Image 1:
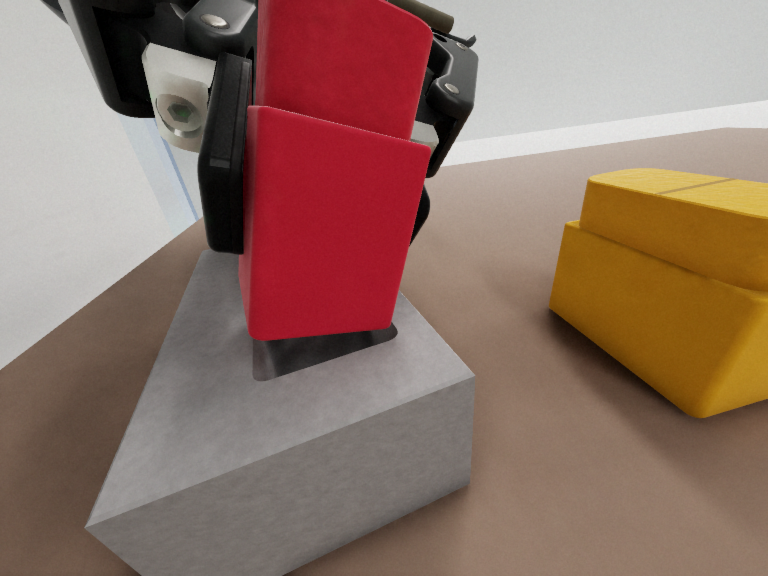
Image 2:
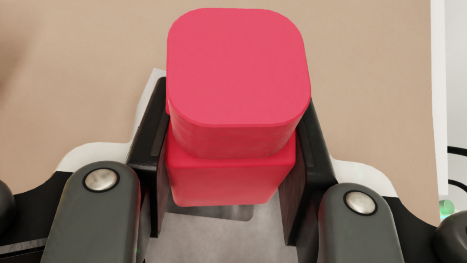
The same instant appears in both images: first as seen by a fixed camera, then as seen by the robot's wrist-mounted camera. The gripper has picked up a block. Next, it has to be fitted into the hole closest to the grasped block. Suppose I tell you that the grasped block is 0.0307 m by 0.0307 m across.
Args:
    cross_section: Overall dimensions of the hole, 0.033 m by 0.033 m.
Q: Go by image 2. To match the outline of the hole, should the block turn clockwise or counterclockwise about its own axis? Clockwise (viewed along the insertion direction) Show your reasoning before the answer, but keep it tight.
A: Across its leading end, its midline runs from (173, 160) to (267, 157)
Matched to the hole, that would run from (174, 155) to (267, 162)
So it's rolled about 6° counterclockwise
Final answer: clockwise
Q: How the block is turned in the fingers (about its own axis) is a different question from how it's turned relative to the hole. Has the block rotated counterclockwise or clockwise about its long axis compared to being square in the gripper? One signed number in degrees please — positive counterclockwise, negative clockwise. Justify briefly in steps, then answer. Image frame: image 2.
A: Across its leading end, its midline runs from (173, 160) to (267, 157)
Square in the fingers, that would run from (174, 154) to (267, 163)
So it's rolled about 7° counterclockwise
Final answer: +7
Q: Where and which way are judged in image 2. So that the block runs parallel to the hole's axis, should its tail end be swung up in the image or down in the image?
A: down
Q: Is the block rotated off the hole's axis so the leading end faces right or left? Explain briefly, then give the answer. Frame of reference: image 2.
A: Leading end at (221, 159)
50 mm back along its center line: (236, 77)
If it were straight, that would be at (310, 96)
The difference has a component of 68.9 px left
At about 4.39 px/mm, that's 68.9 / 4.39 = 15.7 mm
Its tail end leans asin(15.7 / 50) = 18° that way, so its leading end points right
Final answer: right
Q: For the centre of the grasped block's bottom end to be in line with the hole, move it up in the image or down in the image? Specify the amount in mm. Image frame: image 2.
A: down, 1.5 mm
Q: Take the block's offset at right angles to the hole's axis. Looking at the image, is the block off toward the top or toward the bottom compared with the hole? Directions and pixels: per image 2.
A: It's off toward the top of the image.
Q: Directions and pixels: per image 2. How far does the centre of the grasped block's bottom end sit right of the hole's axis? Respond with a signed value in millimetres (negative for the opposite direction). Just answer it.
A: +0.6
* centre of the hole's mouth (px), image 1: (318, 319)
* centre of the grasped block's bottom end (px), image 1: (311, 299)
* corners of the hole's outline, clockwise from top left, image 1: (253, 307), (360, 278), (402, 336), (252, 385)
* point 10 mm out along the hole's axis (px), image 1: (310, 286)
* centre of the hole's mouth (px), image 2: (211, 168)
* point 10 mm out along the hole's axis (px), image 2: (222, 161)
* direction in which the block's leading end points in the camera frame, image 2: [-0.09, 0.40, 0.91]
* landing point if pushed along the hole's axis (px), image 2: (213, 164)
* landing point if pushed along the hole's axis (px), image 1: (317, 323)
